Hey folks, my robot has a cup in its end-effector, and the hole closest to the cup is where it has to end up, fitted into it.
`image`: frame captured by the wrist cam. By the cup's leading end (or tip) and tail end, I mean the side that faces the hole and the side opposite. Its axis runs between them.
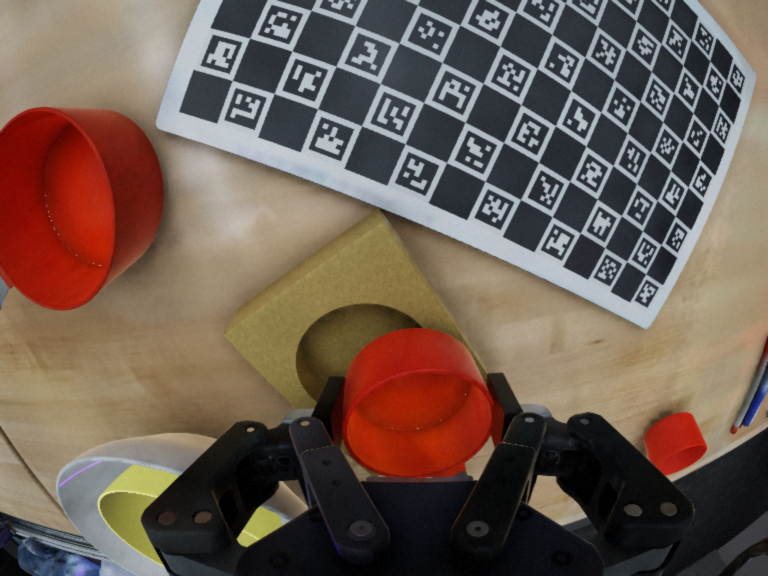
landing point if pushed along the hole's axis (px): (410, 379)
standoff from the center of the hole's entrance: 2 mm
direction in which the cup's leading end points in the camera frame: [-0.07, -0.40, 0.91]
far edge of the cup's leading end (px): (415, 427)
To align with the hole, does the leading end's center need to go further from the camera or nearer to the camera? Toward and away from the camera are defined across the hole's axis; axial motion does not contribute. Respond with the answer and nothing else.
nearer
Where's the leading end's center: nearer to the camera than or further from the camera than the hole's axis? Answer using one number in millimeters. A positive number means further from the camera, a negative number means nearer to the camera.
+11
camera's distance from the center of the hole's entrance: 17.6 cm
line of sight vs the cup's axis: 38.6°
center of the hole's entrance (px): (365, 366)
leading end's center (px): (410, 382)
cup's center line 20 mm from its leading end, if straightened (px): (416, 410)
